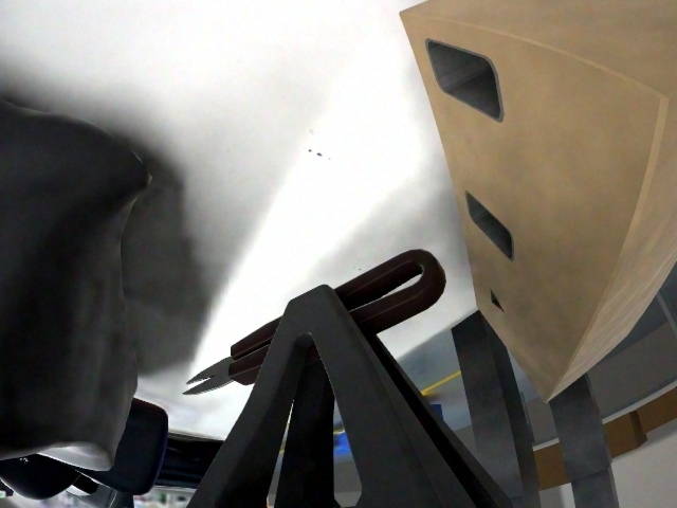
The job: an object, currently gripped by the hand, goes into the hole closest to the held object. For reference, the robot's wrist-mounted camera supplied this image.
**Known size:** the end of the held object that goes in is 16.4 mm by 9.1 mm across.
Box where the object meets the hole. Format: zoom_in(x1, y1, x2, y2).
zoom_in(330, 140, 540, 350)
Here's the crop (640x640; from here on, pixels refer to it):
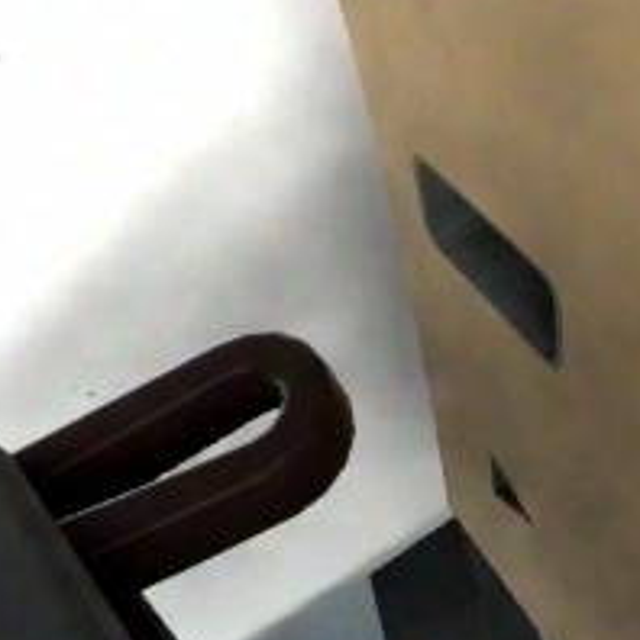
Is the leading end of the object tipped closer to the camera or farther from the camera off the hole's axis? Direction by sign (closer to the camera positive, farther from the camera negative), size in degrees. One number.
14
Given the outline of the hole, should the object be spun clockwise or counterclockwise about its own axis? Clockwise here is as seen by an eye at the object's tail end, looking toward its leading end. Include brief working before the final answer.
Across its leading end, its midline runs from [324, 348] to [355, 419]
Matched to the hole, that would run from [321, 344] to [358, 423]
So it's rolled about 7° counterclockwise
=> clockwise
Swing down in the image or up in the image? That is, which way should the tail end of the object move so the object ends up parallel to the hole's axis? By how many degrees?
down, 3°
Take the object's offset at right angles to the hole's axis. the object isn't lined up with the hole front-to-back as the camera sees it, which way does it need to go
forward, toward the camera
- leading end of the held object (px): [339, 382]
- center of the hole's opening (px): [486, 260]
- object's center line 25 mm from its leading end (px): [91, 511]
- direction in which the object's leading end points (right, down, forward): [0.82, -0.47, -0.32]
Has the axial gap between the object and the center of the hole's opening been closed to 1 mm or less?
no
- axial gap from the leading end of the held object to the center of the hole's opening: 15.6 mm
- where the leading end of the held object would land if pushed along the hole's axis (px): [485, 289]
